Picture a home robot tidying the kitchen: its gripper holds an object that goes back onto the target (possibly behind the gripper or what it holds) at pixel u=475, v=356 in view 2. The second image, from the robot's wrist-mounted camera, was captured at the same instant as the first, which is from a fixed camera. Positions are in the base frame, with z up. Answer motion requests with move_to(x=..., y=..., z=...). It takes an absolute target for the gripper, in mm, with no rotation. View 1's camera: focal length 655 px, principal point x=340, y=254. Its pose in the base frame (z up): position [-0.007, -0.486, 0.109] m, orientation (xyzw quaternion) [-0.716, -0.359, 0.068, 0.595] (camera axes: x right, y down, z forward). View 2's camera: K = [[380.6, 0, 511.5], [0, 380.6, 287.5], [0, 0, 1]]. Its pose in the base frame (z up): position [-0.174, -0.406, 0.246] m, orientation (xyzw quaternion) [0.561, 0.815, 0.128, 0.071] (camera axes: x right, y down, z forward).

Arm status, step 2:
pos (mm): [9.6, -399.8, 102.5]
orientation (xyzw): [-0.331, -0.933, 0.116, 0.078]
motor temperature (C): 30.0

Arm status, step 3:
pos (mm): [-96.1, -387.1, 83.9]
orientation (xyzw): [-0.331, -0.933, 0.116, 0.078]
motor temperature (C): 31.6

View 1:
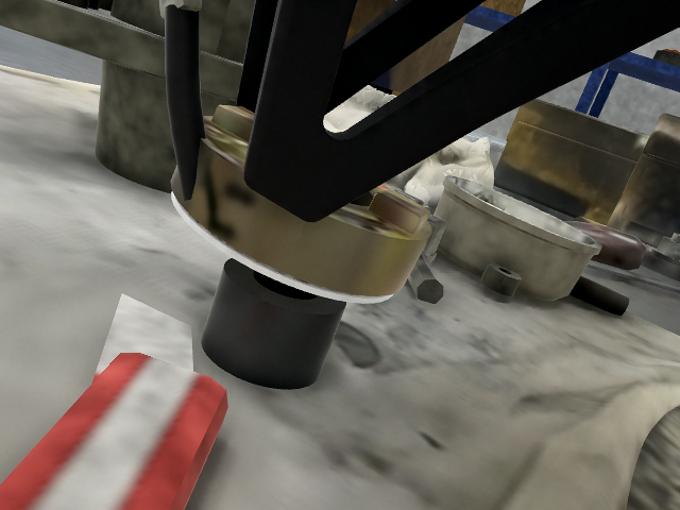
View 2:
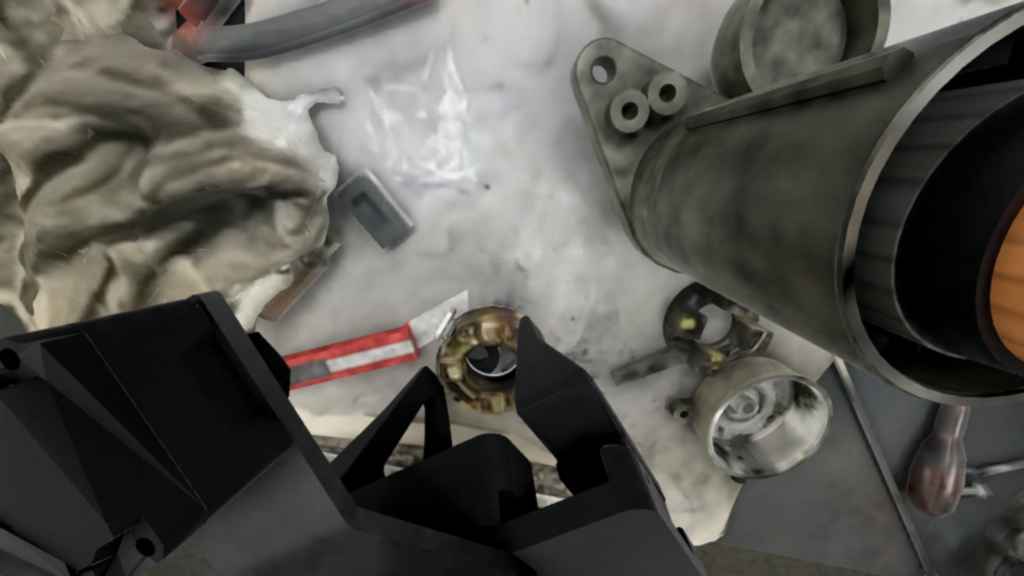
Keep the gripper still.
move_to(x=-96.1, y=-387.1, z=83.9)

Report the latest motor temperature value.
31.6 C
